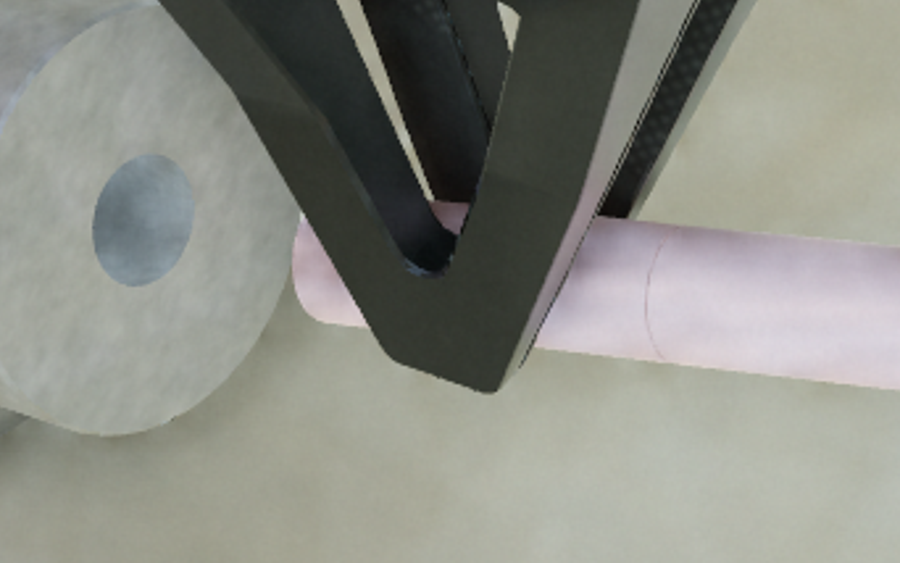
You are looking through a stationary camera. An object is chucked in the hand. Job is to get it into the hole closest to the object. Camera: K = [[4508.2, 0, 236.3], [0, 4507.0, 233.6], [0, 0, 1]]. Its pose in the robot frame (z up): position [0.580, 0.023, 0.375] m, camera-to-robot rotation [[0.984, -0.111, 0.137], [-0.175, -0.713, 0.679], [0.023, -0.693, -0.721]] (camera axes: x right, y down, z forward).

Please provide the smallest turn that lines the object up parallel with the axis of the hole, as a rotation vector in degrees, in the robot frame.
[2, -4, -11]

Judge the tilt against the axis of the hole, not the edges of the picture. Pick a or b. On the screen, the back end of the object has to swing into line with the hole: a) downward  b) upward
a

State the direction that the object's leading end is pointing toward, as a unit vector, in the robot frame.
[-0.70, 0.60, -0.39]

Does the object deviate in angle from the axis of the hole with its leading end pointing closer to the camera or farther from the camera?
Closer

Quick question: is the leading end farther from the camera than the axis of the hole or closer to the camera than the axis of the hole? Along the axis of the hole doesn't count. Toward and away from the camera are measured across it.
Farther

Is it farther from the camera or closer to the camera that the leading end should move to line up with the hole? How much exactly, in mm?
Closer, 8.0 mm

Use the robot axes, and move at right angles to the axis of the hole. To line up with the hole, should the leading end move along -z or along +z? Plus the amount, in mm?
+z, 4.0 mm

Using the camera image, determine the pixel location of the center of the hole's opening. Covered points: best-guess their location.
(143, 220)

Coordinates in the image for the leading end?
(327, 256)

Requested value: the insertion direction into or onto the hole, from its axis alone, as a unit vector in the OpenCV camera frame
[-0.67, -0.18, 0.72]

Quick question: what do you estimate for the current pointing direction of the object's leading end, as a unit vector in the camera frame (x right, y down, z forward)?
[-0.80, -0.08, 0.59]

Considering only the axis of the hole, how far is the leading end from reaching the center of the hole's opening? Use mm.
19.1 mm

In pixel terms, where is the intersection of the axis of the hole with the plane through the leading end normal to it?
(269, 255)

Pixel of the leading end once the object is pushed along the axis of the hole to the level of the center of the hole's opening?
(201, 222)

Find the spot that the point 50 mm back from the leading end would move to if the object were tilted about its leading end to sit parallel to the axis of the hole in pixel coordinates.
(696, 357)
